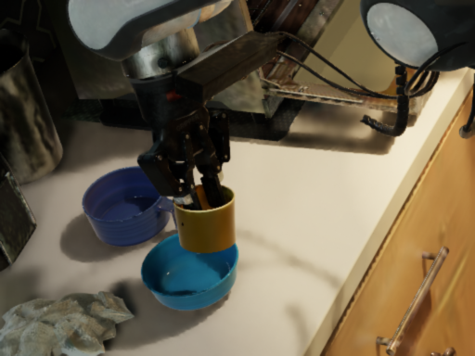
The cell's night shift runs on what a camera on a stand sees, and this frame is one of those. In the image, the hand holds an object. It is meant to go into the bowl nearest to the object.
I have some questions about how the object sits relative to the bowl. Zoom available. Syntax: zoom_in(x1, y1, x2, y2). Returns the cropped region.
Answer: zoom_in(60, 106, 310, 356)
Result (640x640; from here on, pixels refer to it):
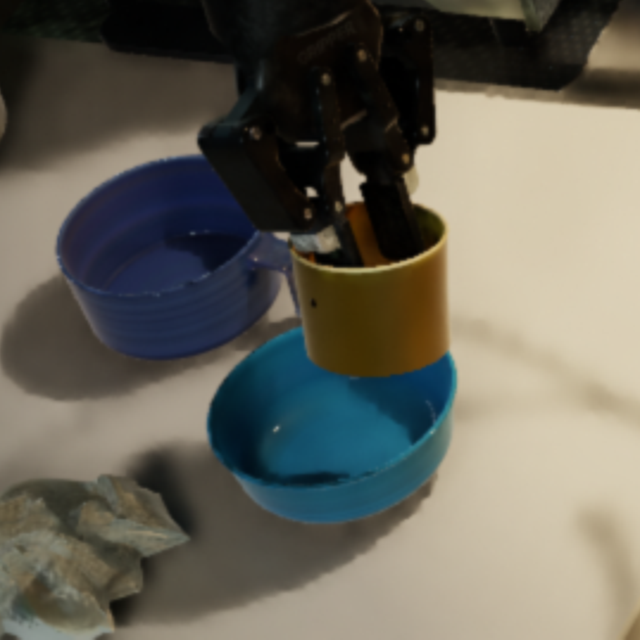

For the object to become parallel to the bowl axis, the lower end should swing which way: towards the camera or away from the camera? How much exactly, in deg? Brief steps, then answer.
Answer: If it were straight, the object would be seen about 51° from end-on
It's seen about 63° from end-on
Its top leans 63 - 51 = 12° away from the camera, so its lower end points towards the camera
So: Away, 12°

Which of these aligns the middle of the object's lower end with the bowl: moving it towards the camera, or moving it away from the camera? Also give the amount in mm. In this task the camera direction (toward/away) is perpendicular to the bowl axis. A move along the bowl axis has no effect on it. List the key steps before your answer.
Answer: Lower end at [379, 345], bowl at [330, 399]
Gap along the axis ≈ 41.2 mm
Pushed straight in, it lands at [400, 412]
Its miss has a component of 34.0 px towards the camera
Scale that way ≈ 1.4 px/mm
Offset = 34.0 / 1.4 = 24.3 mm
So: Away, 24.3 mm

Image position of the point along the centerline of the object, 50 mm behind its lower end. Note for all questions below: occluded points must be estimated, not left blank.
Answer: [368, 245]

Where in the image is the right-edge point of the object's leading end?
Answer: [450, 334]

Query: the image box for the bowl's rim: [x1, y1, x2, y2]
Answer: [211, 317, 450, 484]

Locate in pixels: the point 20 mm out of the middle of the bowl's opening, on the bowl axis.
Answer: [320, 366]

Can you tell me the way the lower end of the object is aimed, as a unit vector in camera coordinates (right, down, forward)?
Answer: [0.09, 0.90, 0.43]
